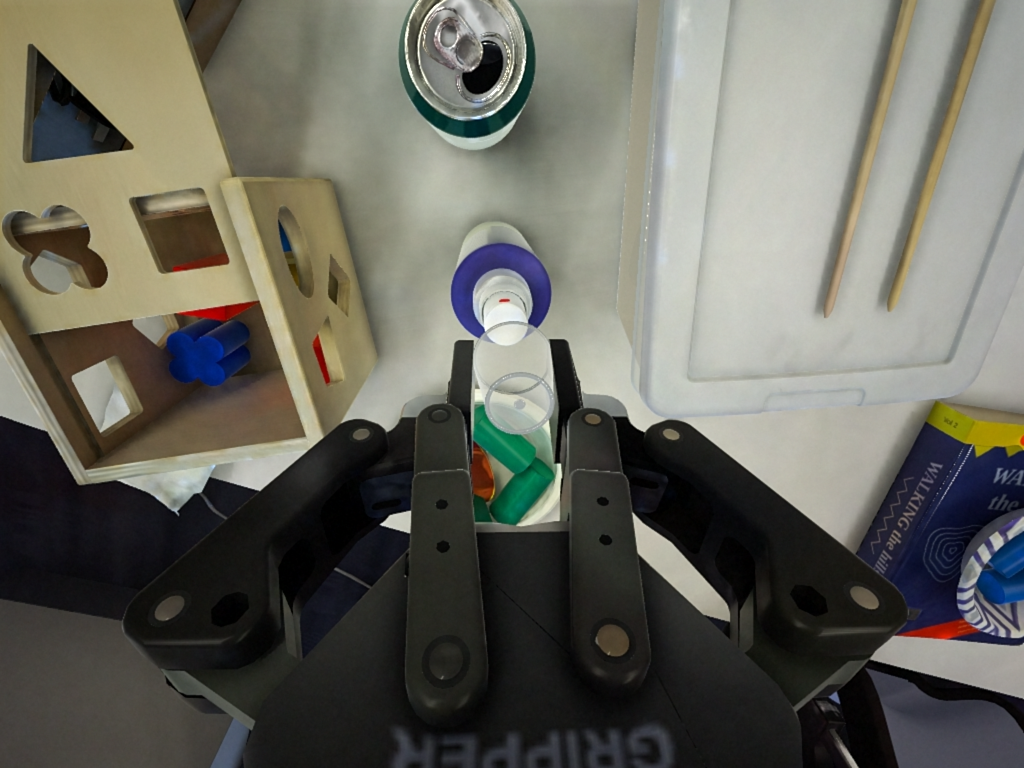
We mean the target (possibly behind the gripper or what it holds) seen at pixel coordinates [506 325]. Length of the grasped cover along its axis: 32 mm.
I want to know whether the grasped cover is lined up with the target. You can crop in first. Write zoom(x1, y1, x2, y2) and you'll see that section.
zoom(430, 270, 590, 430)
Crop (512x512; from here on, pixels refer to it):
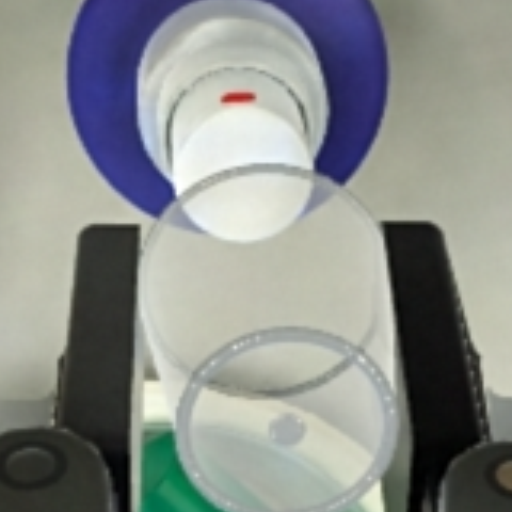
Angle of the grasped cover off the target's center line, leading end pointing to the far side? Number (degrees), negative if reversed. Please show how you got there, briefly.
If it were straight, the grasped cover would be seen about 20° from end-on
It's seen about 24° from end-on
Its back end leans 24 - 20 = 4° to the far side, so its leading end points to the near side
Answer: -4
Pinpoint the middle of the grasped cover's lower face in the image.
(264, 283)
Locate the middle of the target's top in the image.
(244, 176)
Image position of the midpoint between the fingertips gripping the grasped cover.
(262, 307)
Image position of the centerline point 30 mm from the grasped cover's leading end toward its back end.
(286, 424)
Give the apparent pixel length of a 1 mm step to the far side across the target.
7.8
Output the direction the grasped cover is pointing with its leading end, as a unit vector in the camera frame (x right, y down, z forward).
[-0.06, -0.44, 0.89]
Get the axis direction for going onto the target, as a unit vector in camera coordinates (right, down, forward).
[-0.06, -0.39, 0.92]
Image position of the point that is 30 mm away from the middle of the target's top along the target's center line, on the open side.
(257, 253)
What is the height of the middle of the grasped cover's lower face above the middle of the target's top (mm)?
38.6 mm
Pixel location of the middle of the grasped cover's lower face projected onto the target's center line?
(261, 280)
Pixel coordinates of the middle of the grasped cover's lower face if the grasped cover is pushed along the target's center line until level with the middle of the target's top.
(246, 178)
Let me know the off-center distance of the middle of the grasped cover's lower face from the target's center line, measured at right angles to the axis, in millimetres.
0.4 mm
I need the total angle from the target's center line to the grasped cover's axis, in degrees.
4 deg
